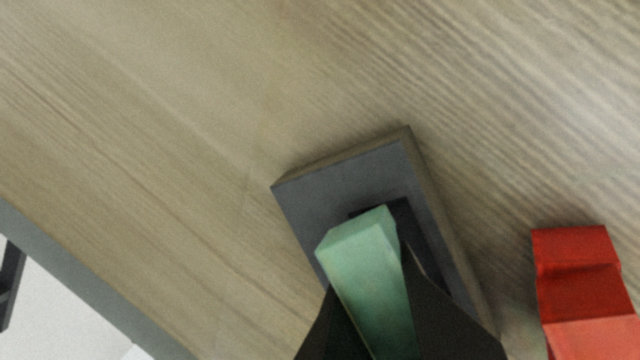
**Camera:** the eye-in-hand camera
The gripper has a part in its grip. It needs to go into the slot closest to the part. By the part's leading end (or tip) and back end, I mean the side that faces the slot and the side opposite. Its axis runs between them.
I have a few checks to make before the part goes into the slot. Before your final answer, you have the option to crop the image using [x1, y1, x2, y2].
[240, 70, 490, 320]
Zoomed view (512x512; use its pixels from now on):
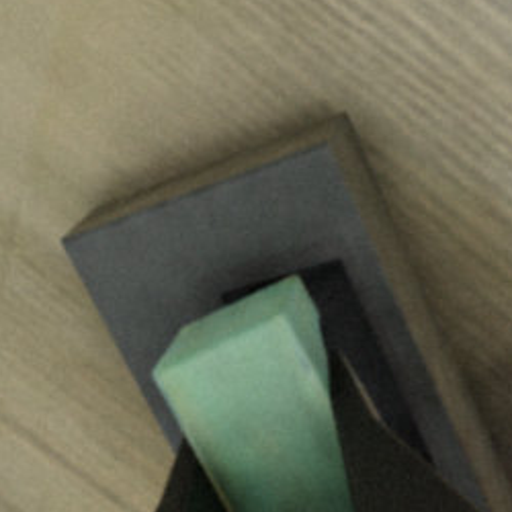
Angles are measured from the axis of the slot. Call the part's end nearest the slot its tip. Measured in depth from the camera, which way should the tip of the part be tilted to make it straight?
Toward the camera
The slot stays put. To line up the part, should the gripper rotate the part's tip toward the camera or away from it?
Rotate the tip 13° toward the camera.
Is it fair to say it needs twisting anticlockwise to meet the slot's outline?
No
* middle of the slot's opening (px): x=331, y=389
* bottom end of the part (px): x=302, y=418
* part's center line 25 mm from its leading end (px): x=289, y=469
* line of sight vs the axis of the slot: 35°
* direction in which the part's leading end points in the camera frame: [0.25, -0.20, 0.95]
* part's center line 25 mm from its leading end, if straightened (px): x=275, y=490
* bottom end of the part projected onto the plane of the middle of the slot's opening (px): x=314, y=386
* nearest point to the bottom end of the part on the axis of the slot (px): x=320, y=420
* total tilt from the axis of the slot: 14°
